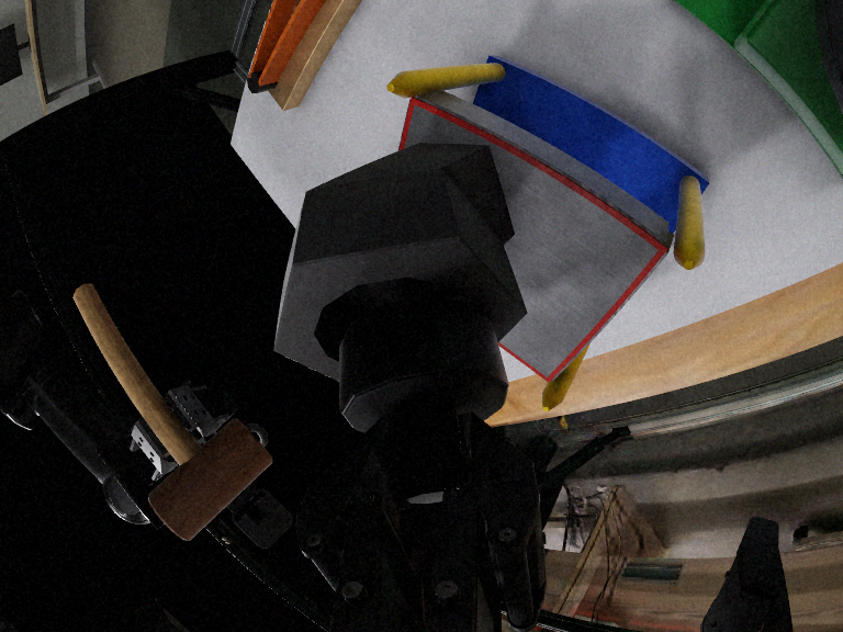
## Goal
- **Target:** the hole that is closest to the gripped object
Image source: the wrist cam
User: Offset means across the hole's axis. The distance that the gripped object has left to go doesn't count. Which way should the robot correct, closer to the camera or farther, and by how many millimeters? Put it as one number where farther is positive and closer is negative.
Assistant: -4 mm

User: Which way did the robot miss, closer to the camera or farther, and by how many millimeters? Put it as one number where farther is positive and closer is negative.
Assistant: +4 mm

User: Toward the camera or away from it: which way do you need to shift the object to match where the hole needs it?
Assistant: Toward

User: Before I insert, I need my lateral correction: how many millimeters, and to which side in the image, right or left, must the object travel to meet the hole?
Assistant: 7 mm, left
